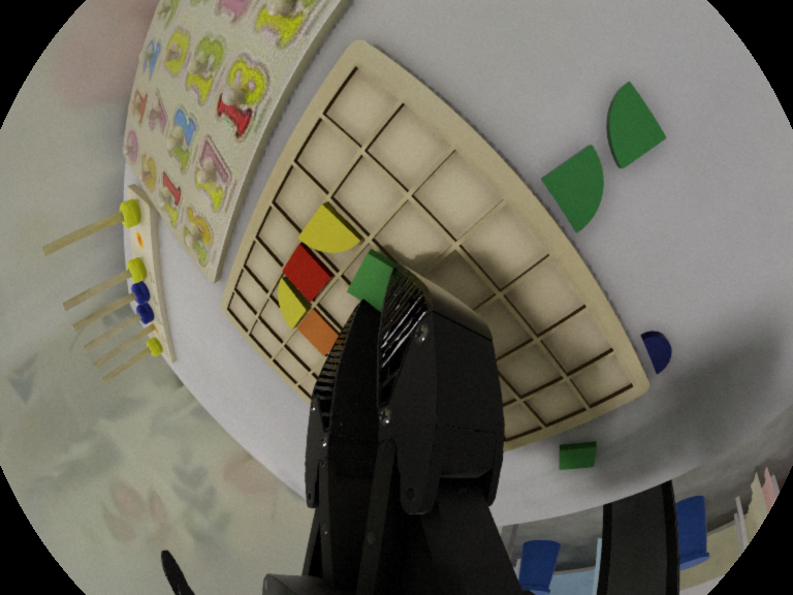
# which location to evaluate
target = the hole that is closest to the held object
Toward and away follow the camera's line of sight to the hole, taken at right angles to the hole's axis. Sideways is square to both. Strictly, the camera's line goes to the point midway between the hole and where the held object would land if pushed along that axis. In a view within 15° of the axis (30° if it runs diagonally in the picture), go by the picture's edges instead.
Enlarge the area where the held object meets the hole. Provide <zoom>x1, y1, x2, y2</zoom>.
<zoom>300, 180, 480, 360</zoom>
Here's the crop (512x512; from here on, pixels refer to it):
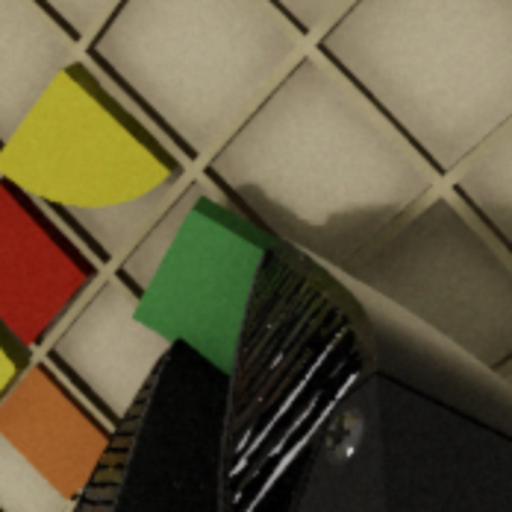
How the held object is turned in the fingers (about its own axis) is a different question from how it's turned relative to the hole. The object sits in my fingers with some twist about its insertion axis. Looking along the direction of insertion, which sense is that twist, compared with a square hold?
Counterclockwise
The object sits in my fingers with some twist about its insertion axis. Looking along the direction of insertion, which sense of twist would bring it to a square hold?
Clockwise
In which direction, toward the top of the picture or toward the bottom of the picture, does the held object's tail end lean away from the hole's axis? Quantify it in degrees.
11° down
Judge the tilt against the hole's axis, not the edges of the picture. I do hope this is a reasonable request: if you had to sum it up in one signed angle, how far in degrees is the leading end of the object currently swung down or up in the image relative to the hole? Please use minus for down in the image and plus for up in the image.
+11°
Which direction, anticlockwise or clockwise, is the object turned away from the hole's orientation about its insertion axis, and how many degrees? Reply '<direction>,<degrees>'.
anticlockwise,11
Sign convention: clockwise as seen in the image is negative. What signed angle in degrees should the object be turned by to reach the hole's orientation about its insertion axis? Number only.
-11
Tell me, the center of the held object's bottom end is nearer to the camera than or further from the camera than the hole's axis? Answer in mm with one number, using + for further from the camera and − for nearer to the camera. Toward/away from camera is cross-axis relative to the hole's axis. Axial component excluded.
-8
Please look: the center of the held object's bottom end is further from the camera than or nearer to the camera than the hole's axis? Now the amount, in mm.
8 mm nearer
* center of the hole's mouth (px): [204, 283]
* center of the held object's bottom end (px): [236, 290]
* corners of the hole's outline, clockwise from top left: [194, 177], [309, 295], [214, 378], [111, 272]
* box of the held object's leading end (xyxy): [141, 193, 342, 376]
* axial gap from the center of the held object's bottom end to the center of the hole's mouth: 6 mm
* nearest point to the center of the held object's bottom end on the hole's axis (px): [190, 296]
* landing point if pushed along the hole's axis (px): [250, 277]
